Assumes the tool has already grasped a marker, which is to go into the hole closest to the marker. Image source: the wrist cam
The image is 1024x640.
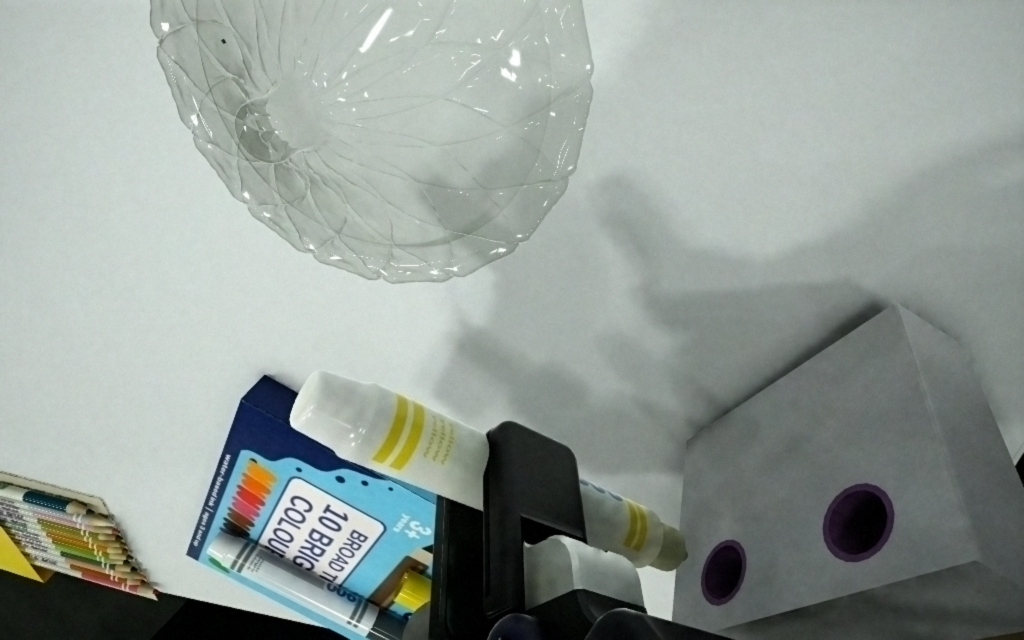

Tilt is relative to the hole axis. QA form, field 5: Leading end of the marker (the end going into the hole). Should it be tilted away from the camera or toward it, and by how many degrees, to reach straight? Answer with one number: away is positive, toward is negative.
-22°
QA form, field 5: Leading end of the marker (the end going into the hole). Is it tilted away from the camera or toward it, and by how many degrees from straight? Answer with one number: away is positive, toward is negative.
22°
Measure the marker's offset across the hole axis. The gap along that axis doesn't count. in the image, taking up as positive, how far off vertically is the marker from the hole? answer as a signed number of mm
-1.2 mm
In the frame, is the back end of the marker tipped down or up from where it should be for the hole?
down
